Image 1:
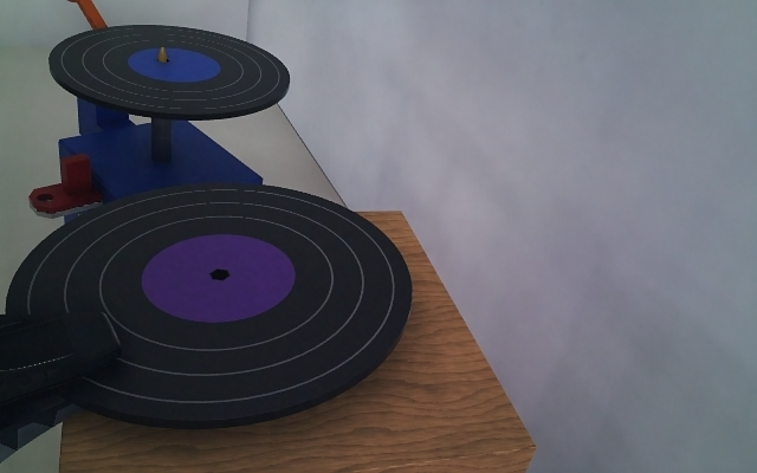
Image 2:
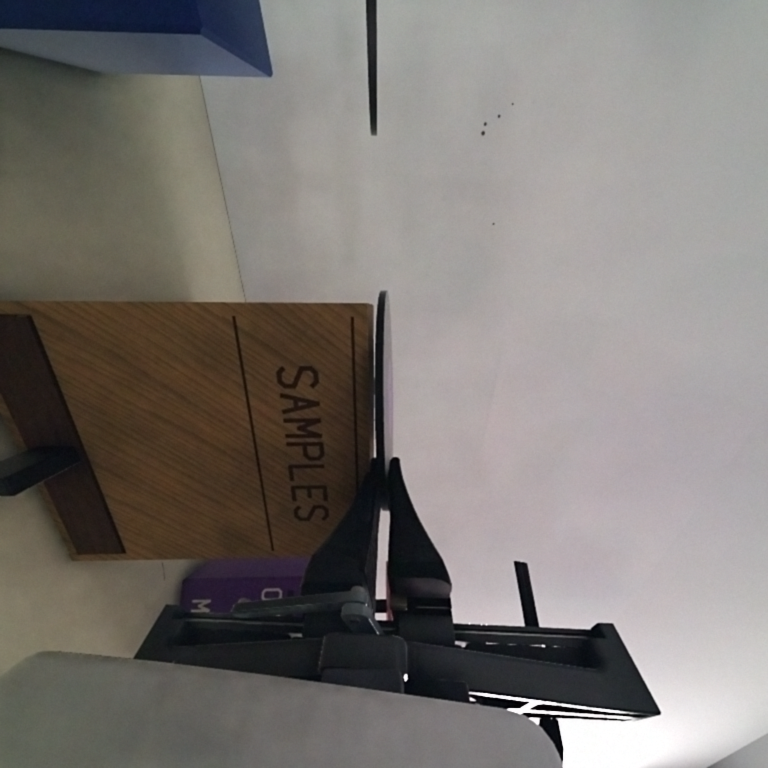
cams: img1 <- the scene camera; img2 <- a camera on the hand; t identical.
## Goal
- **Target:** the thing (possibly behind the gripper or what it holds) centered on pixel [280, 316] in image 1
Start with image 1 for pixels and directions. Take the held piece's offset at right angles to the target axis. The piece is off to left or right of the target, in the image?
Left
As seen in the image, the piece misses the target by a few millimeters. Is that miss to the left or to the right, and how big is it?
To the left, 24.4 mm
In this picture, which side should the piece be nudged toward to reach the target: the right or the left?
It should be nudged toward the right.
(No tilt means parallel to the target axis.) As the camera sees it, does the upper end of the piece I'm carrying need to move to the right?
Yes
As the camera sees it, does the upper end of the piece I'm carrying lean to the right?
No
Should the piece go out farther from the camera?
No
